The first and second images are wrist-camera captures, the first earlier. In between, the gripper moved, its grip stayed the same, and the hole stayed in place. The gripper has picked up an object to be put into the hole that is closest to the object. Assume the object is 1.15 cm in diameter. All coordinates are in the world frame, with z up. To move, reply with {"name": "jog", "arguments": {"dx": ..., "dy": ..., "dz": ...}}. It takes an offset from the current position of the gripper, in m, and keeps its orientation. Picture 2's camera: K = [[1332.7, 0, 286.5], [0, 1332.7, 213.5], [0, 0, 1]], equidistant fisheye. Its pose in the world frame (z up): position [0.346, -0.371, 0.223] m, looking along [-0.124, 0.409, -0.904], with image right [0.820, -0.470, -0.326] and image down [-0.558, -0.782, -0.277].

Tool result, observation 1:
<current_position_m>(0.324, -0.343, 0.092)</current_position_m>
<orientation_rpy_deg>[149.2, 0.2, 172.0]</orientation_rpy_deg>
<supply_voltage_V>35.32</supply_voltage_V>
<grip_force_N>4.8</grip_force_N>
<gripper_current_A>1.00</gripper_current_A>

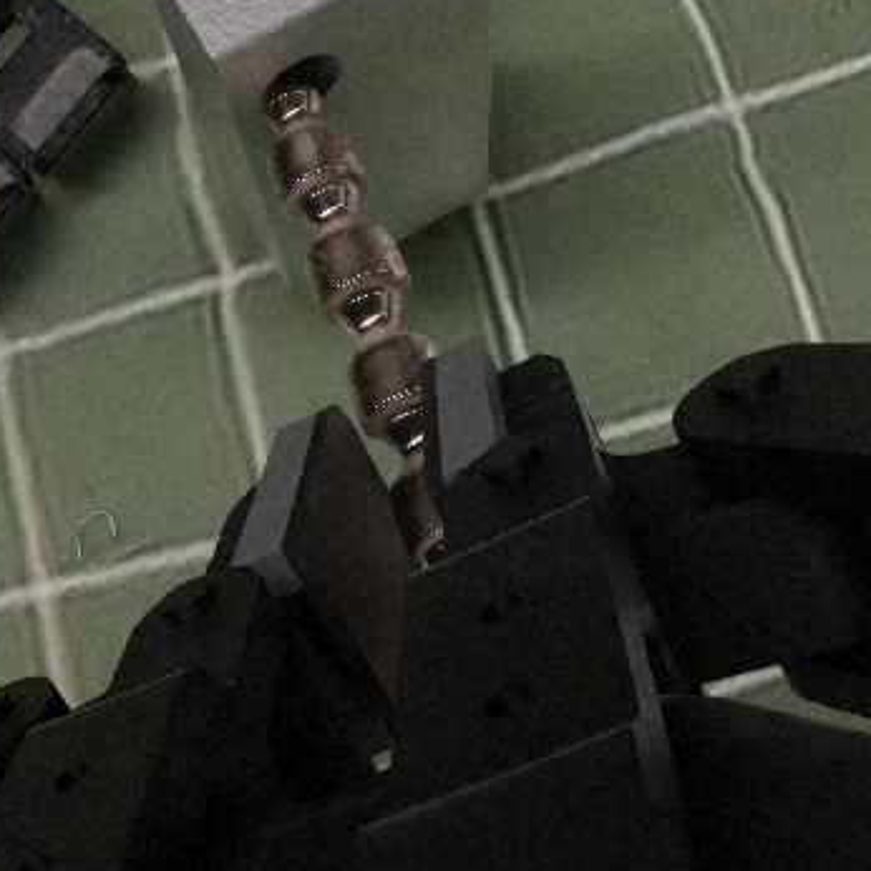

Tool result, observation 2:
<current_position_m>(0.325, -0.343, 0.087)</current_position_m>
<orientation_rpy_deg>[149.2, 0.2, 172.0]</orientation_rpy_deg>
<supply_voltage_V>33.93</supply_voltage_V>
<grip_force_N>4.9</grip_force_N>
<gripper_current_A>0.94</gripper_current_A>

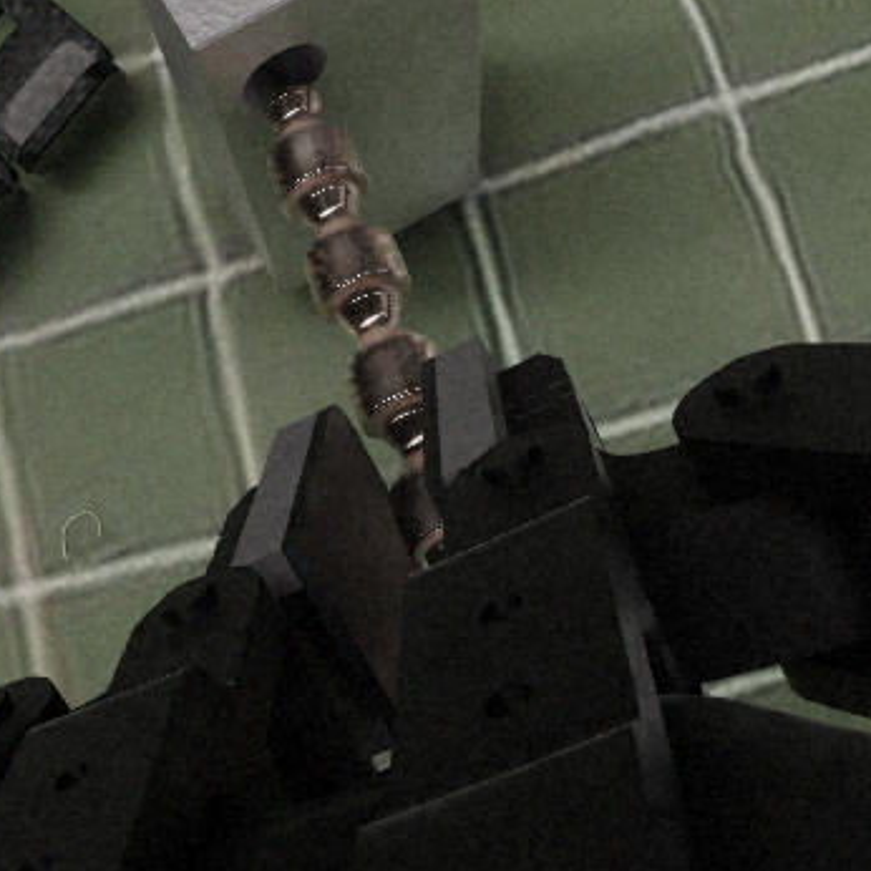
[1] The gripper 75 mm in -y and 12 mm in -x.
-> {"name": "jog", "arguments": {"dx": -0.012, "dy": -0.075, "dz": 0.000}}
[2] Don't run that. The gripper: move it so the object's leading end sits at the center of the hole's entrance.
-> {"name": "jog", "arguments": {"dx": 0.002, "dy": 0.001, "dz": 0.004}}
